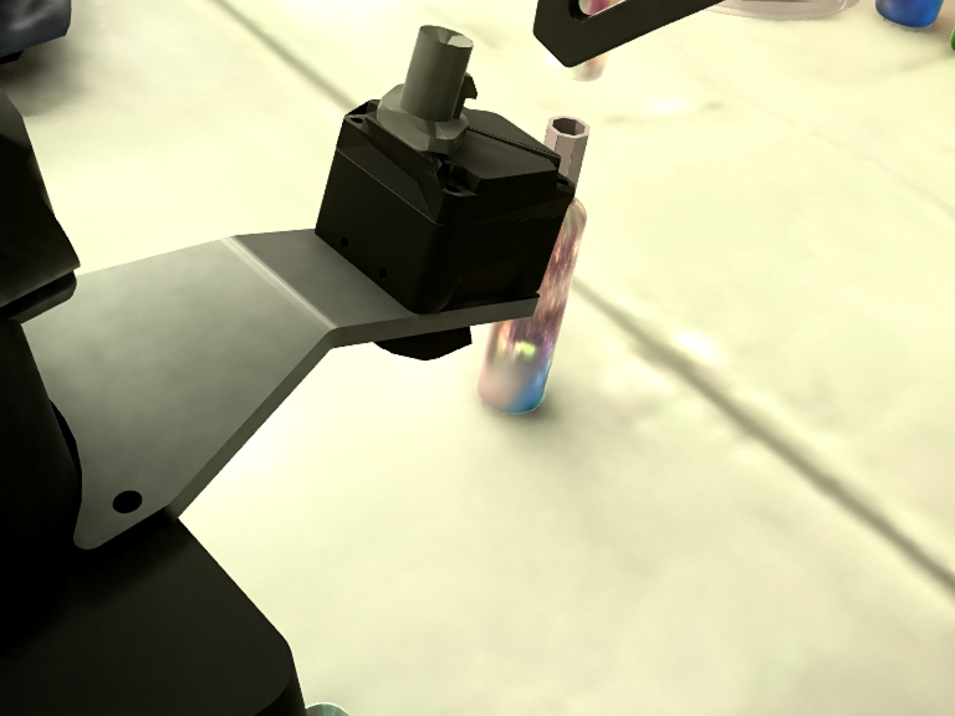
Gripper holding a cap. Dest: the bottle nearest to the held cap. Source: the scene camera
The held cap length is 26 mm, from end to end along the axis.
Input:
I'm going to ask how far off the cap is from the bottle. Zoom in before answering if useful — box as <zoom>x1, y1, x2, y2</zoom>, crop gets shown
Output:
<zoom>480, 0, 680, 200</zoom>
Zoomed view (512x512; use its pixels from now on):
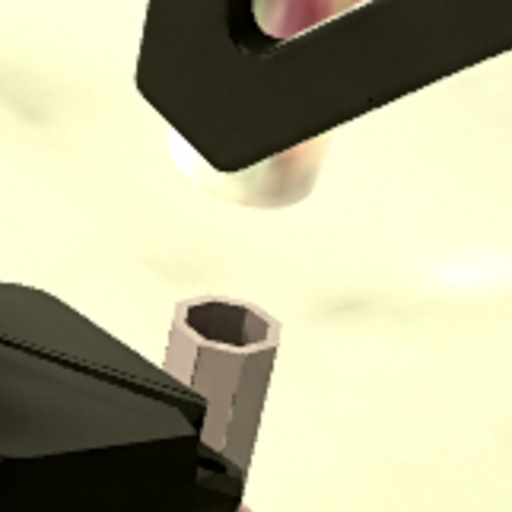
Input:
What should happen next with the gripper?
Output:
Tilt the cap's rear end 7 deg left and 2 deg to the far side, pivoting on its lower end. Move the cap 2 mm right and 5 mm to the near side. Then push it straight on.
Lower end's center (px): [239, 169]
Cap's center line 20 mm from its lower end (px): [299, 8]
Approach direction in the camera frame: [-0.15, 0.77, 0.62]
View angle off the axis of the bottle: 61 deg
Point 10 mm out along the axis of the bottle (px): [245, 243]
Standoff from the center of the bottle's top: 16 mm
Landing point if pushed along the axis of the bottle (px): [211, 296]
